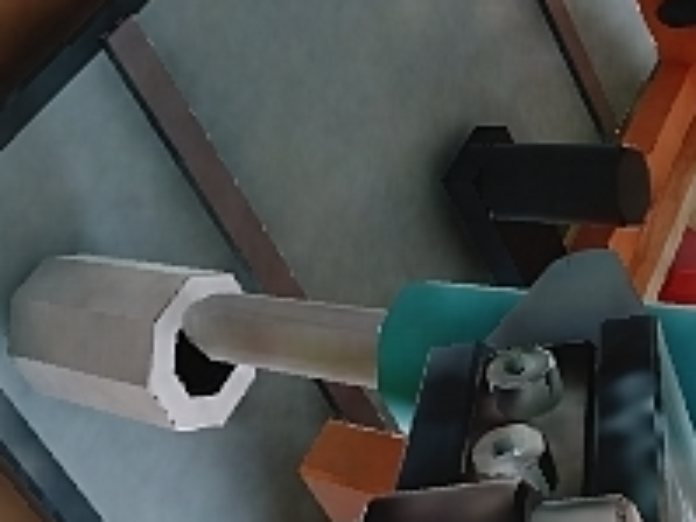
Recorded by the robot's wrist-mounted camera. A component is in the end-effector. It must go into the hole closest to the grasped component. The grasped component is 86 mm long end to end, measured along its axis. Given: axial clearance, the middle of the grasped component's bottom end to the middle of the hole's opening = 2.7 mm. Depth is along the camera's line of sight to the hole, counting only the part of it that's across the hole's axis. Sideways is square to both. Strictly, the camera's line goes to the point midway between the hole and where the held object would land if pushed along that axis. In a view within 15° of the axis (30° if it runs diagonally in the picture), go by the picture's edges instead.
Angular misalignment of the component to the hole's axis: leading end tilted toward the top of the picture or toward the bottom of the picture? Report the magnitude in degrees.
Down, 1°

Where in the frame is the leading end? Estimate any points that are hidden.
(194, 321)

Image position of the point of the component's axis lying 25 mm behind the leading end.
(323, 340)

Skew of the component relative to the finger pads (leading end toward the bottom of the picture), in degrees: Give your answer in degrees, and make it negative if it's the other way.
-2

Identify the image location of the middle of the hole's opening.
(207, 350)

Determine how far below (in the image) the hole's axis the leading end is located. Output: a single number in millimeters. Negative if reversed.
-4

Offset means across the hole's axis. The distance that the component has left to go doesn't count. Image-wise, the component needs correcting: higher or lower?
Lower

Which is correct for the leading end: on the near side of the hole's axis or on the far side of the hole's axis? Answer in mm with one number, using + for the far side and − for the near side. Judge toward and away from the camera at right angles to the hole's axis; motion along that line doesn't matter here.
-6

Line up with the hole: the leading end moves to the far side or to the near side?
Far side

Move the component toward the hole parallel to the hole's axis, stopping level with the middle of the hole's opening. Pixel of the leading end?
(182, 319)

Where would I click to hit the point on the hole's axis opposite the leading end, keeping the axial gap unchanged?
(219, 352)
